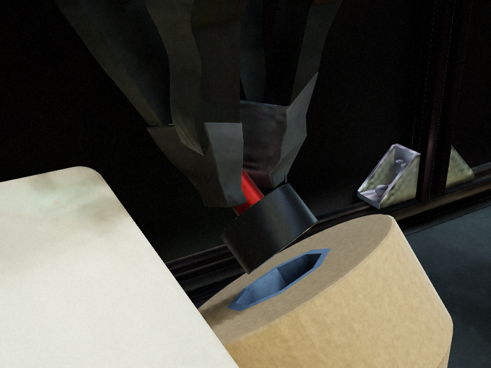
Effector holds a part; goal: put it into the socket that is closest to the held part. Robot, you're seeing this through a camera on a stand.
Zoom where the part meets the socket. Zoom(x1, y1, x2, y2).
zoom(140, 118, 390, 368)
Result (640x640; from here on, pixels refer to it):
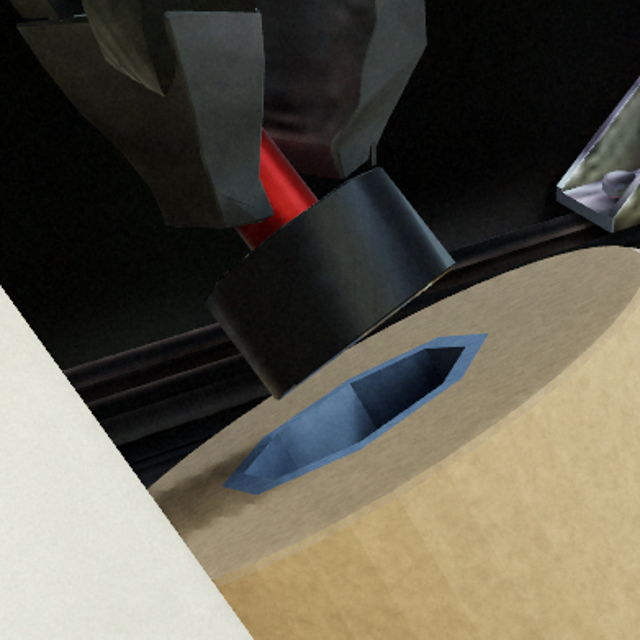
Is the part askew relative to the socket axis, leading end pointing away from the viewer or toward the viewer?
toward
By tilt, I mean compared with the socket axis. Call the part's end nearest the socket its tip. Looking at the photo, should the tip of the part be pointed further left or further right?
It should be pointed further left.
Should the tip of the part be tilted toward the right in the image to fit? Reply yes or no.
no
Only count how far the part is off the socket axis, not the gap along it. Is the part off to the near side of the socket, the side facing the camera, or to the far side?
near
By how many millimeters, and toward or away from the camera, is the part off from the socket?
5.1 mm toward the camera.
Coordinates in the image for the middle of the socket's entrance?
(354, 410)
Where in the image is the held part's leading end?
(366, 333)
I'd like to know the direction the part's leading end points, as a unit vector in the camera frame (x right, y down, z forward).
[0.60, 0.79, -0.14]
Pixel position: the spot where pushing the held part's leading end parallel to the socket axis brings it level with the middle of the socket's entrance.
(401, 393)
